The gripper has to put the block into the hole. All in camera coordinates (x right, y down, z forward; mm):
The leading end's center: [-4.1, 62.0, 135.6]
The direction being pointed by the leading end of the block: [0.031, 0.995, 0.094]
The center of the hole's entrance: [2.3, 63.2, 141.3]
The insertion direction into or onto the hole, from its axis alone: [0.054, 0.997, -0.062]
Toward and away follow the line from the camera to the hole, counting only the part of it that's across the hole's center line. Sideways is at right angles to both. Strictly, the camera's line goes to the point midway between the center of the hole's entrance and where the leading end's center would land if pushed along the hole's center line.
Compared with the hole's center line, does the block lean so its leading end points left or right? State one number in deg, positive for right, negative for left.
-1.0
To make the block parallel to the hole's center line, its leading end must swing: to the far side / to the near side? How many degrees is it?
near side, 9.0°
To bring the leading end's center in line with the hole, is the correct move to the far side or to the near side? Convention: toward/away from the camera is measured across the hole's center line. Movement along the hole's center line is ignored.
far side
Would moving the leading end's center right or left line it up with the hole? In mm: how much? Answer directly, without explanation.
right, 7 mm
